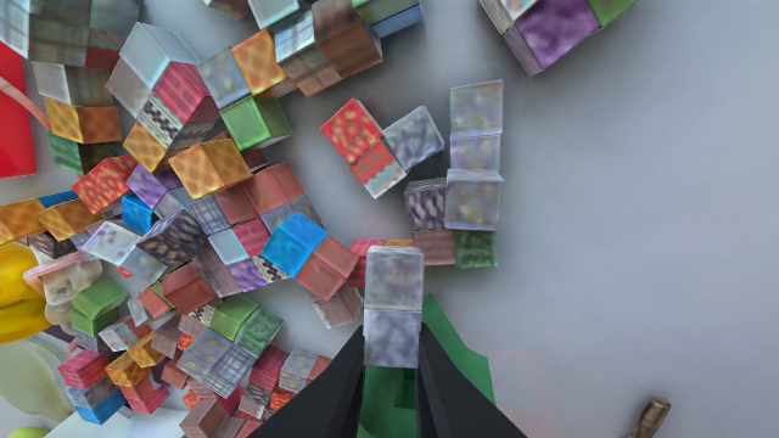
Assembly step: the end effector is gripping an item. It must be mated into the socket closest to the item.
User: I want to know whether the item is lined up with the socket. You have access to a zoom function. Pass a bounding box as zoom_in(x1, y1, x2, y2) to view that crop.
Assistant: zoom_in(230, 138, 530, 438)
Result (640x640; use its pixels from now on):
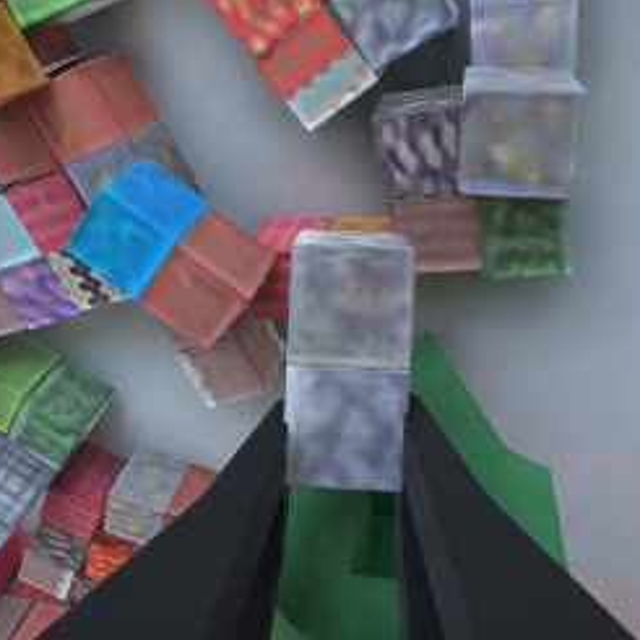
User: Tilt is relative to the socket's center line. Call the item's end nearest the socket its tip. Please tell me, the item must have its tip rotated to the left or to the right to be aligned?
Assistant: To the right.
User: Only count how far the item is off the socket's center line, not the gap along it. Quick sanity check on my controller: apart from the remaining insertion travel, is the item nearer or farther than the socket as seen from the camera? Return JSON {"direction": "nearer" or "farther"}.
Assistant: {"direction": "nearer"}
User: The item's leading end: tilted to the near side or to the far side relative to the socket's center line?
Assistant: near side
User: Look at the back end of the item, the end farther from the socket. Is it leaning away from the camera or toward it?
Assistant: Away
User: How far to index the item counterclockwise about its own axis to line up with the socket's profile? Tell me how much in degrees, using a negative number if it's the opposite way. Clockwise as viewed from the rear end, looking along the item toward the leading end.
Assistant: -10
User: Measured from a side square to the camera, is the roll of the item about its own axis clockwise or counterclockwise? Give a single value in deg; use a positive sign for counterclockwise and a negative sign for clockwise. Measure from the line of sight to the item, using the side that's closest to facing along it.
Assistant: 1
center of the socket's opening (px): (414, 524)
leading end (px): (343, 460)
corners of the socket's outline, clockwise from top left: (366, 472), (471, 480), (474, 587), (349, 574)
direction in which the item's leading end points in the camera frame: [-0.04, 1.00, 0.02]
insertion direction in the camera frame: [0.11, 0.93, 0.35]
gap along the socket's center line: 19 mm
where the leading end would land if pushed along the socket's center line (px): (354, 536)
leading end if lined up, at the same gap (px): (407, 448)
